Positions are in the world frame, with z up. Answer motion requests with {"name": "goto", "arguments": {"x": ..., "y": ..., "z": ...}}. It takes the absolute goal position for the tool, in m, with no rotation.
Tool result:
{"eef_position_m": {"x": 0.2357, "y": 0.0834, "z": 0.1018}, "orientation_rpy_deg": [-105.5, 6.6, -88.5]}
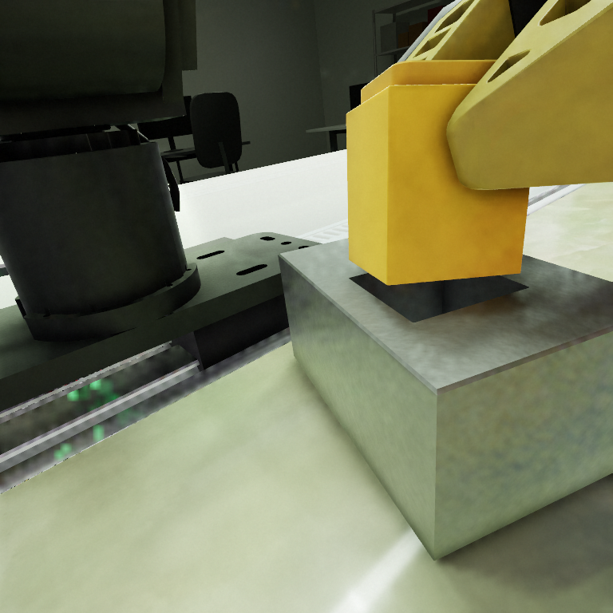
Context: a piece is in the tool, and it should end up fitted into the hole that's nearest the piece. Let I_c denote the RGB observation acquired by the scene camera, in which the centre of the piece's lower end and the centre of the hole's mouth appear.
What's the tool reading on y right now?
0.0834

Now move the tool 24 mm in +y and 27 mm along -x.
{"name": "goto", "arguments": {"x": 0.2087, "y": 0.1074, "z": 0.1018}}

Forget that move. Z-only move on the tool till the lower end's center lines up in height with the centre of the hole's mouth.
{"name": "goto", "arguments": {"x": 0.2357, "y": 0.0834, "z": 0.0971}}
